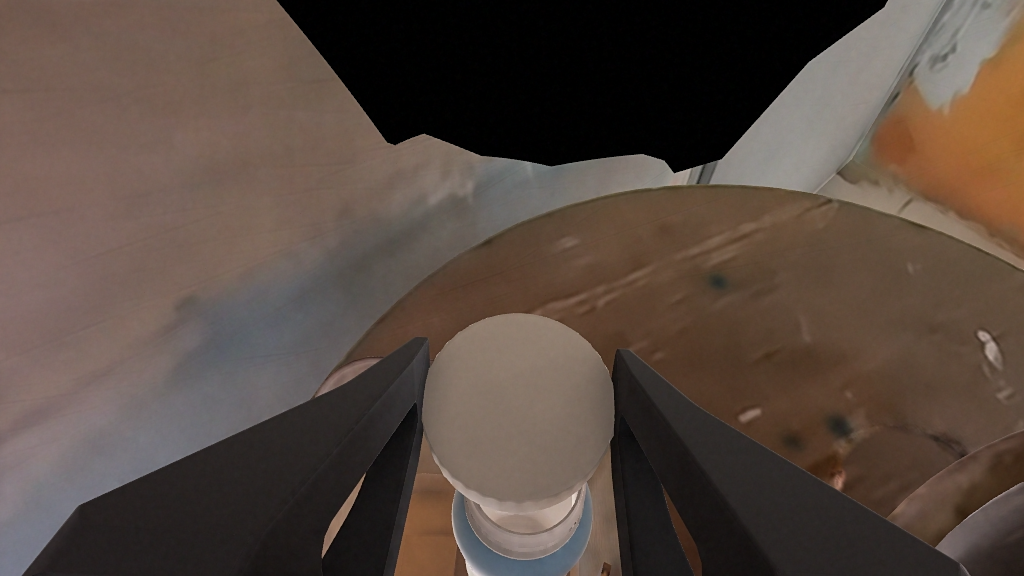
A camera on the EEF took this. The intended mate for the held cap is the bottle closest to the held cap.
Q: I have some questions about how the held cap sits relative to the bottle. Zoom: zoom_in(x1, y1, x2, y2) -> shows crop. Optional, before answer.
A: zoom_in(280, 176, 680, 576)
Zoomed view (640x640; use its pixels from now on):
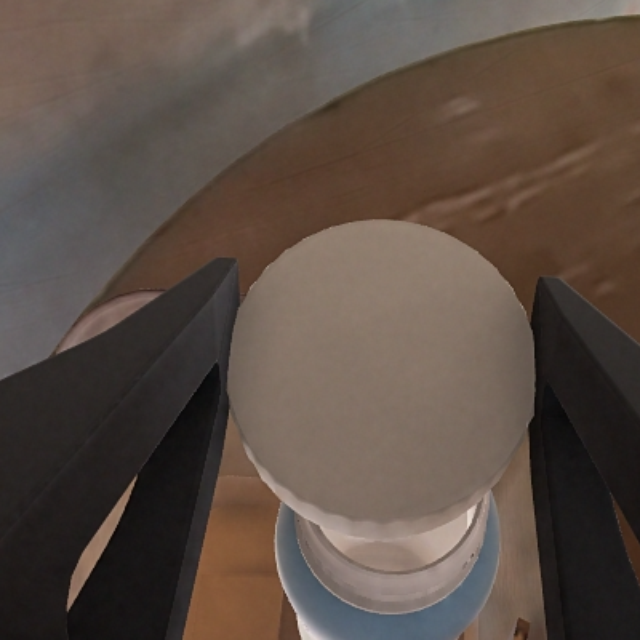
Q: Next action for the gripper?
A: Tilt the held cap's back end 5.7° further from the camera, pivoting on its bottom. Move the held cap 4 mm to the right and 2 mm further from the camera. Then push it straight on.
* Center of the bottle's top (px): (393, 480)
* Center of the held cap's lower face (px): (379, 388)
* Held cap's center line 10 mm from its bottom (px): (381, 366)
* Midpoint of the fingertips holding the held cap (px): (385, 305)
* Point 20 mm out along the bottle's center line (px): (398, 443)
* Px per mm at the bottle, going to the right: 5.4
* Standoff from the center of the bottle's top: 48 mm
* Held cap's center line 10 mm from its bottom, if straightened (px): (381, 359)
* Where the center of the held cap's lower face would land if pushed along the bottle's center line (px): (373, 490)
